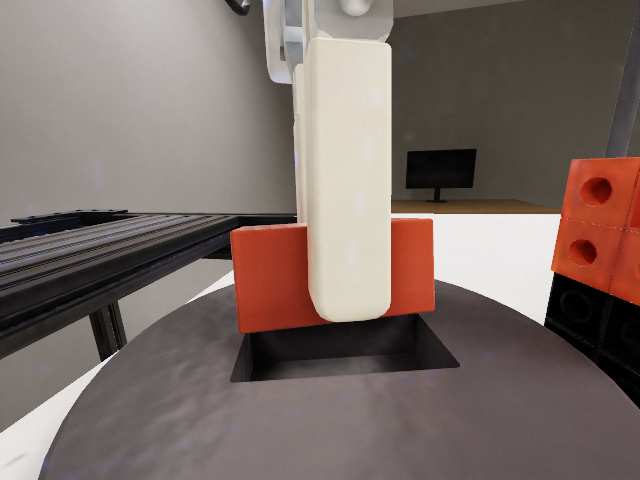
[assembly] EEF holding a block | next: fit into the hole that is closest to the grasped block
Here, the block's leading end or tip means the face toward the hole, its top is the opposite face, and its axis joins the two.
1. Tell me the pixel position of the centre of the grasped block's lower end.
(332, 307)

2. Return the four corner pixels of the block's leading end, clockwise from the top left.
(247, 303), (396, 288), (436, 311), (237, 335)

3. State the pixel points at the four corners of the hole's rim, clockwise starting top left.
(249, 321), (417, 311), (462, 367), (227, 383)

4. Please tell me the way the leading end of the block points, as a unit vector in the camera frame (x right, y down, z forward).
[0.05, 0.99, 0.10]

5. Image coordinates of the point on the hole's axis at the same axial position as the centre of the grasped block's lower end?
(339, 324)

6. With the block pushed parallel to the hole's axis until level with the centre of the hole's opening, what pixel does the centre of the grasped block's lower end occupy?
(332, 321)

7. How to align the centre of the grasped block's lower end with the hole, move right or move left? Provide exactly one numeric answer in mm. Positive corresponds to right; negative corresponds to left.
2.3

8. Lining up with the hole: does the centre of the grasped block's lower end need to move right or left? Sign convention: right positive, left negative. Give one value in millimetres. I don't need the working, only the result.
2.3

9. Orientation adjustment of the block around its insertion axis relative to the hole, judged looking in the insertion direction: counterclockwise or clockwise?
clockwise

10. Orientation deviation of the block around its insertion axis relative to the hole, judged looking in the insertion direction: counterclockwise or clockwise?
counterclockwise

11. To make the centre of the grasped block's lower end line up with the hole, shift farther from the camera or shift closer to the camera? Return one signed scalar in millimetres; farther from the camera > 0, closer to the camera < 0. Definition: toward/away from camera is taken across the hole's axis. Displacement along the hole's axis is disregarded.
-11.2

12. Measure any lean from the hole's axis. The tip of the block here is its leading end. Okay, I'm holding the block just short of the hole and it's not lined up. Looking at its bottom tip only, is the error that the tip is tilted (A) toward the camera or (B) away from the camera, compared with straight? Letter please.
A

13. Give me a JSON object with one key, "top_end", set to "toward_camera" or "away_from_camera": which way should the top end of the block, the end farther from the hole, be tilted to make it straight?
{"top_end": "toward_camera"}

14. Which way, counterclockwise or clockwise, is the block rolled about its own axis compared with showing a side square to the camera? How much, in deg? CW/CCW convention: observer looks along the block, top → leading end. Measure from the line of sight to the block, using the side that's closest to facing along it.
counterclockwise, 11°

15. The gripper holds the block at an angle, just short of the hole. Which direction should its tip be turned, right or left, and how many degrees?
Left, 2 degrees

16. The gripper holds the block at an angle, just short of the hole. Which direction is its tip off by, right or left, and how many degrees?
Right, 2 degrees

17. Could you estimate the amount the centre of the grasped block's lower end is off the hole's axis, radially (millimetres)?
11.4 mm
